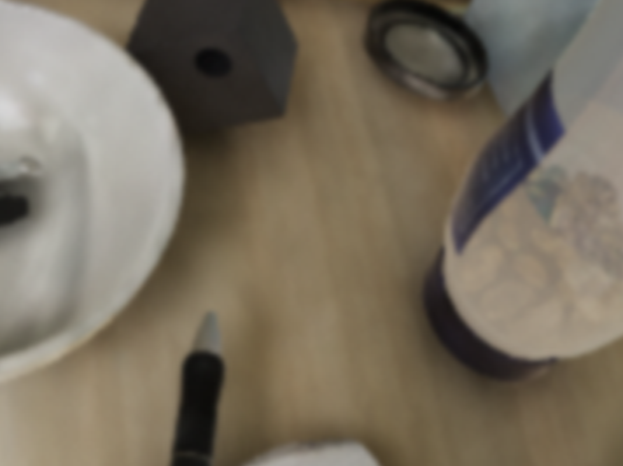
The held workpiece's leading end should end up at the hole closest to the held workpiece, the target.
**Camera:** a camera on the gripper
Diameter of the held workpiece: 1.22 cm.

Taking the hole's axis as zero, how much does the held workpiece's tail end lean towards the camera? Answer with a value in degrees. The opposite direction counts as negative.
1
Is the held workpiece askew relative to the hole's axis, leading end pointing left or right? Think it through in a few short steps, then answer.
Leading end at (211, 313)
30 mm back along its center line: (198, 409)
If it were straight, that would be at (190, 408)
The difference has a component of 7.7 px right
At about 3.74 px/mm, that's 7.7 / 3.74 = 2.1 mm
Its tail end leans asin(2.1 / 30) = 4° that way, so its leading end points left
Answer: left
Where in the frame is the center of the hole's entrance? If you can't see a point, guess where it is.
(213, 62)
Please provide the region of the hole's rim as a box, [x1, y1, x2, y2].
[194, 48, 232, 77]
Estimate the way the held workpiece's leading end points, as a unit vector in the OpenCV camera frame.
[0.11, -0.87, 0.47]
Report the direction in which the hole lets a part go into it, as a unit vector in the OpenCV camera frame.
[0.17, -0.87, 0.47]
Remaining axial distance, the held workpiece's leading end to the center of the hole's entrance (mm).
96.5 mm
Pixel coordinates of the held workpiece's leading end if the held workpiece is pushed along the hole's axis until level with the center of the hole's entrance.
(262, 84)
